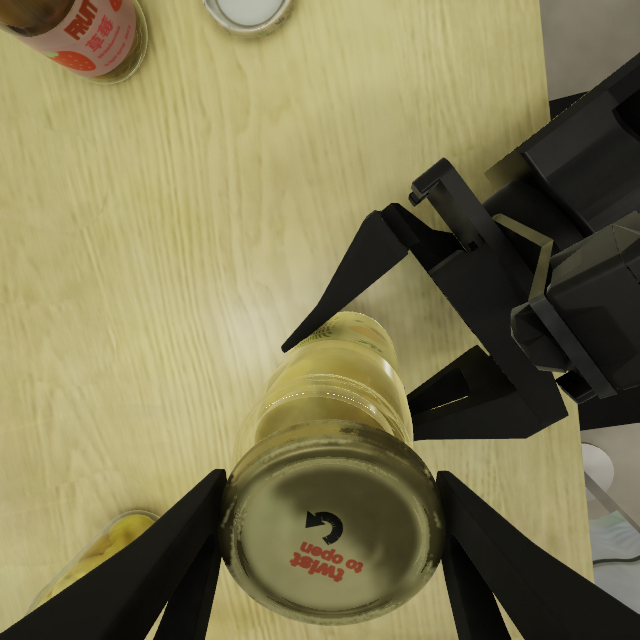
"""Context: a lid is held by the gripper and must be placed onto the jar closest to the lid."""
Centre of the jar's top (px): (319, 477)
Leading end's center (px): (330, 515)
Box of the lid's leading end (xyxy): [221, 418, 440, 600]
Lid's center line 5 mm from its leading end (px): (331, 531)
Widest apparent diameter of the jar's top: 185 px
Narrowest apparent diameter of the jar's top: 166 px
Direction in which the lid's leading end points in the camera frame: [0.01, -0.26, 0.96]
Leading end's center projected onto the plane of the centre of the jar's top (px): (333, 499)
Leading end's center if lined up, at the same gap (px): (315, 492)

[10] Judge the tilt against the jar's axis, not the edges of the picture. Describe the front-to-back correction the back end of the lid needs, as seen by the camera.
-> Leaning toward the camera

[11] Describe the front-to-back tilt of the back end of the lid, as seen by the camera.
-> Leaning away from the camera

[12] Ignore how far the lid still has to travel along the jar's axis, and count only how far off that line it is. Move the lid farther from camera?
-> No

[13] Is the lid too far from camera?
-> Yes

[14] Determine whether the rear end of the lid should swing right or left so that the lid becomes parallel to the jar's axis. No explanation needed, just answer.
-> Left

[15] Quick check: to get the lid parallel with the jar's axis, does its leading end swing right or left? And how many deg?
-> Right, 7.4 degrees
